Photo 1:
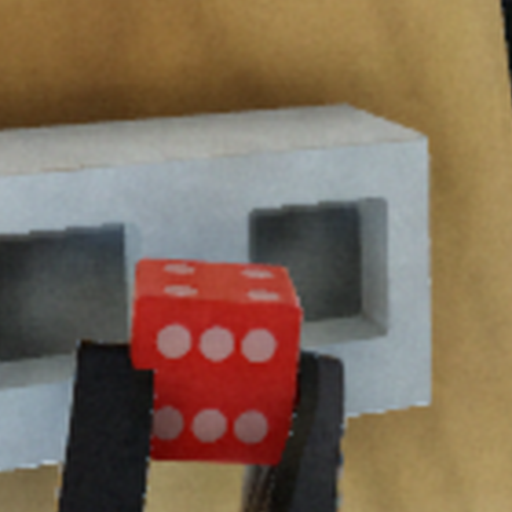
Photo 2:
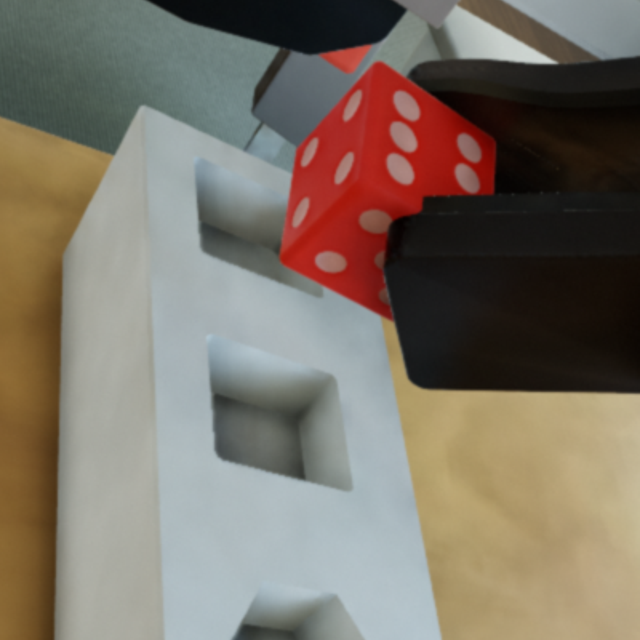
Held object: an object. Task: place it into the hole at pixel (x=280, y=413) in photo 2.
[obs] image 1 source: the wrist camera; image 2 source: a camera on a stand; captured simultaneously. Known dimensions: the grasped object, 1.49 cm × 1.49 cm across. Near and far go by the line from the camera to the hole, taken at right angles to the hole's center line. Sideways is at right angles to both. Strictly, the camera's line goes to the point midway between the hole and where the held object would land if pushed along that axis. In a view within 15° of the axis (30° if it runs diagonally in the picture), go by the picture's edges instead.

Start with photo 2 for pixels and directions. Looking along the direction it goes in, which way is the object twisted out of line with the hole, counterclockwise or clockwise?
It's twisted 7° clockwise out of line.

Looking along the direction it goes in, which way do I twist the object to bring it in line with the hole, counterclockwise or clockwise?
Twist it 7° counterclockwise.

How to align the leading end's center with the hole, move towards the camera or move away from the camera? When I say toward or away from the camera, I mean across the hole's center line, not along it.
Towards

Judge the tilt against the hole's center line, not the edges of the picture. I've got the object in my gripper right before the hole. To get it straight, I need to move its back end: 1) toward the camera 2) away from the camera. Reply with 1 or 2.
2

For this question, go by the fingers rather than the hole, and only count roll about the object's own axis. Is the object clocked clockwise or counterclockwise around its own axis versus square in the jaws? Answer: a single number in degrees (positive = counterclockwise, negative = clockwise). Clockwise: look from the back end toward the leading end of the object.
1

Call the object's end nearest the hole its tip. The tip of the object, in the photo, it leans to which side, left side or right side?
left
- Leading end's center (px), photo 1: (206, 333)
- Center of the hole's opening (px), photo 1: (66, 305)
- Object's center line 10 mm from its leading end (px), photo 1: (210, 366)
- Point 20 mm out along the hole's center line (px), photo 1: (103, 362)
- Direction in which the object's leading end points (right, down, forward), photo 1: [-0.13, -0.12, 0.98]
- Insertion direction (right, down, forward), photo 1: [-0.35, -0.11, 0.93]
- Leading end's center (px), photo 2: (346, 239)
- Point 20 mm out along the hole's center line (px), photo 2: (384, 295)
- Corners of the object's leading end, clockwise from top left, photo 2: (293, 147), (409, 217), (398, 329), (275, 265)
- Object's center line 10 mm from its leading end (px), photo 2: (404, 186)
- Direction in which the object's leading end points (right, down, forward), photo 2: [-0.61, 0.26, 0.75]
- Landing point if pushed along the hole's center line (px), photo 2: (270, 336)
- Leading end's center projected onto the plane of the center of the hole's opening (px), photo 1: (167, 290)

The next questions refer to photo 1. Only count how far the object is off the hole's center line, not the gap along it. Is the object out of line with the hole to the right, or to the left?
right

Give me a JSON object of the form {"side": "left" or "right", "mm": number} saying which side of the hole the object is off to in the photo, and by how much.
{"side": "right", "mm": 11}
